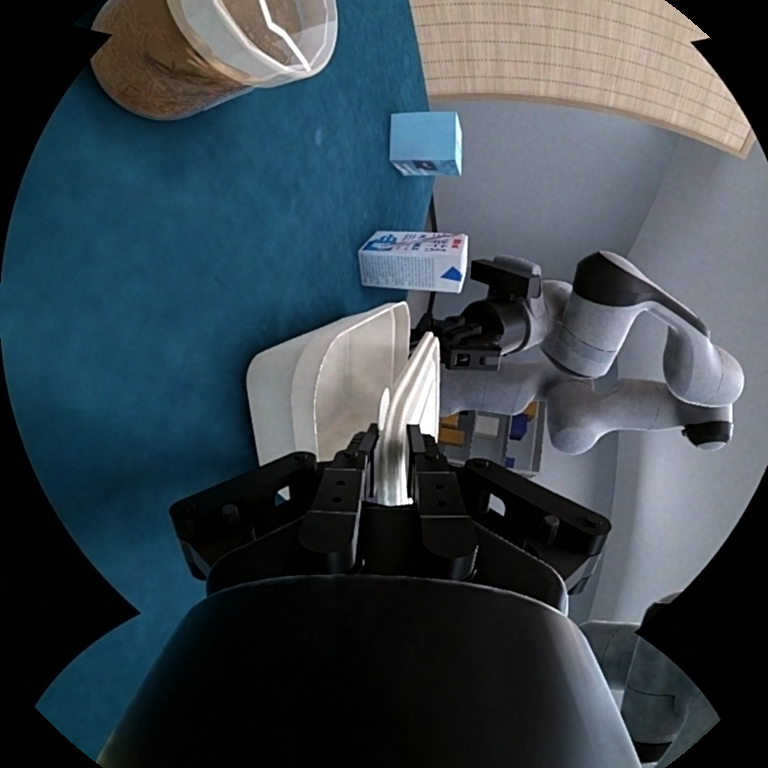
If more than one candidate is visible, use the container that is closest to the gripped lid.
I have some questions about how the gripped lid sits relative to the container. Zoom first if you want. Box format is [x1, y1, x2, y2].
[150, 250, 600, 700]
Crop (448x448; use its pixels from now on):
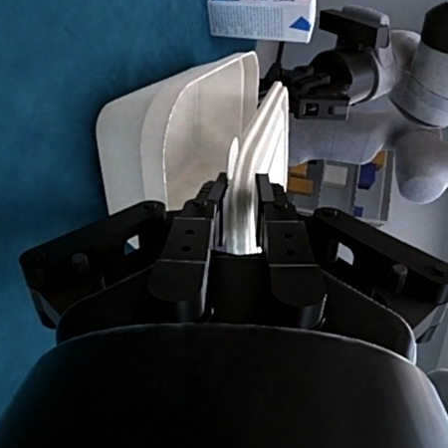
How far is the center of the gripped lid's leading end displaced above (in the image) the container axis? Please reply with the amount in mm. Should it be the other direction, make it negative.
-21
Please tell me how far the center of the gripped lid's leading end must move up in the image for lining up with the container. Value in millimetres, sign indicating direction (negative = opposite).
+21
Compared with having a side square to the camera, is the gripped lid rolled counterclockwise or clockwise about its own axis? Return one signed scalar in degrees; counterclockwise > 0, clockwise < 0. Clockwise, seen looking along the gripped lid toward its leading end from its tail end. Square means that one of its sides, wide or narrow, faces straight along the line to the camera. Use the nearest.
+30.7
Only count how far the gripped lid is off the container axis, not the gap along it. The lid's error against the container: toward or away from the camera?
Away
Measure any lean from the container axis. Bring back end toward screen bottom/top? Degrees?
Toward screen bottom, 5.1°
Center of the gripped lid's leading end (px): [262, 185]
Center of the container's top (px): [226, 150]
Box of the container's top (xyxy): [158, 46, 260, 304]
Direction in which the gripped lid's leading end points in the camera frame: [-0.96, -0.06, 0.26]
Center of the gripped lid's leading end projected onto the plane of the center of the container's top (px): [224, 178]
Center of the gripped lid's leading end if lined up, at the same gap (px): [266, 157]
